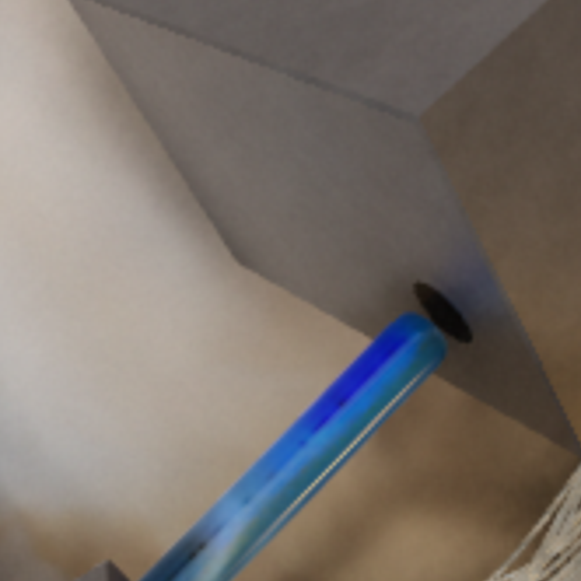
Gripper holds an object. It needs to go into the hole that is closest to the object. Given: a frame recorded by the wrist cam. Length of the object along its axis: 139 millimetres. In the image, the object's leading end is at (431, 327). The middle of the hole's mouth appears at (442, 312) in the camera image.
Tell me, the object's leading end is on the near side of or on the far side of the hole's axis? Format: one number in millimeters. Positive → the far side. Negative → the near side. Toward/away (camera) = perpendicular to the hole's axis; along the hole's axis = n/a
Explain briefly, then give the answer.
Leading end at (431, 327), hole at (442, 312)
Gap along the axis ≈ 1.4 mm
Pushed straight in, it lands at (438, 321)
Its miss has a component of 9.1 px to the far side
Scale that way ≈ 2.21 px/mm
Offset = 9.1 / 2.21 = 4.1 mm
Answer: 4.1

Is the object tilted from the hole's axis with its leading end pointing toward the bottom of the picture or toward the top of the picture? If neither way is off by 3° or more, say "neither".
neither
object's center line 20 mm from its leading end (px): (333, 428)
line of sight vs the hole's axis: 72°
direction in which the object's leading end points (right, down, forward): [0.69, -0.69, 0.22]
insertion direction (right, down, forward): [0.71, -0.67, 0.22]
